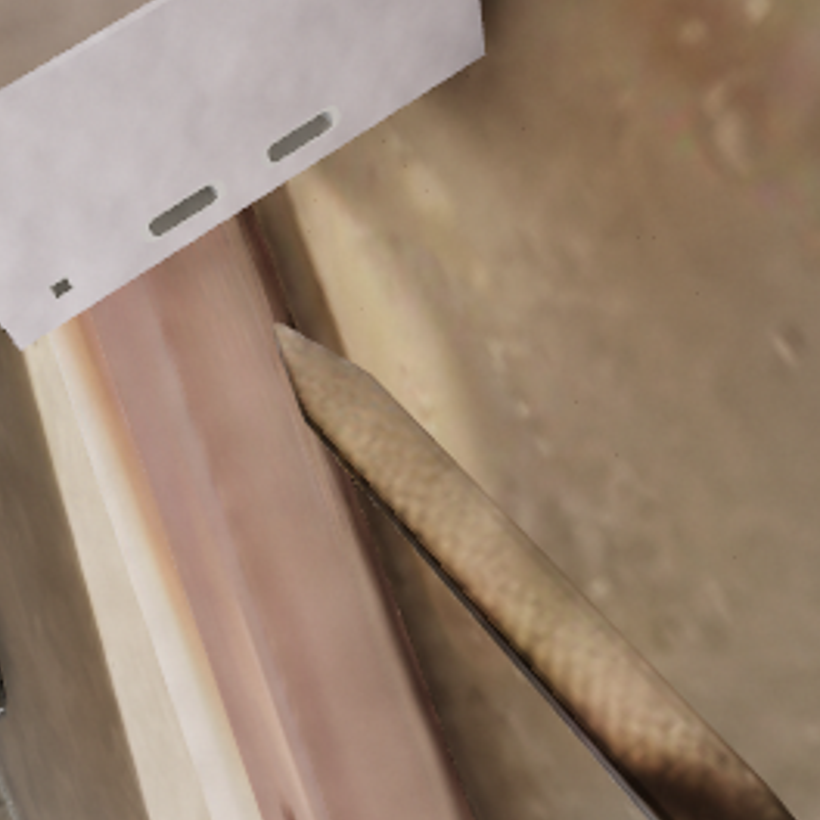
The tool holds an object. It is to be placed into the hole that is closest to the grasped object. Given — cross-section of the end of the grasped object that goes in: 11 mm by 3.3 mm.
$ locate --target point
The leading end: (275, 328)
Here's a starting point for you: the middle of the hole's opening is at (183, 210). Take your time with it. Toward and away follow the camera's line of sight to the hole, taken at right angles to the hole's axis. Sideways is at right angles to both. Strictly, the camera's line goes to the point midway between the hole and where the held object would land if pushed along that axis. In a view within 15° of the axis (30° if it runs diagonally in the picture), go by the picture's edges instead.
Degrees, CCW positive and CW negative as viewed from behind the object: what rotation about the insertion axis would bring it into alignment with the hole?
14°
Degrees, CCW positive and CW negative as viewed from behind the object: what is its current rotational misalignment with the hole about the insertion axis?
-14°
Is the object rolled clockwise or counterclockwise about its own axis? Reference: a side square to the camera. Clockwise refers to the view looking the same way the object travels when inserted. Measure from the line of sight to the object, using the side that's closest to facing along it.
Clockwise
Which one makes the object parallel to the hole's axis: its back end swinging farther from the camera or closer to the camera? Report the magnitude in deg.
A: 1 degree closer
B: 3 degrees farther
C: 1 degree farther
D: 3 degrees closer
D
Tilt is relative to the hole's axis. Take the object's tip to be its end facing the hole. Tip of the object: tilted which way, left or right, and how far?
3° to the left
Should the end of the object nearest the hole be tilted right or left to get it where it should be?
right
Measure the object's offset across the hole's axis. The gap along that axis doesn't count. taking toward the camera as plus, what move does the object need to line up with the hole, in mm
-4.2 mm
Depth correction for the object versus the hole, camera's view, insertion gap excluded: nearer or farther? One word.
farther
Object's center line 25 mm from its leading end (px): (393, 458)
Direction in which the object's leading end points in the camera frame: [-0.61, -0.64, 0.46]
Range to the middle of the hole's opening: 17.2 cm
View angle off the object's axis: 58 degrees
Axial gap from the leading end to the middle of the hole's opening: 29.8 mm
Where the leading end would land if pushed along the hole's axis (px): (168, 197)
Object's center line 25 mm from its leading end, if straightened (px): (383, 460)
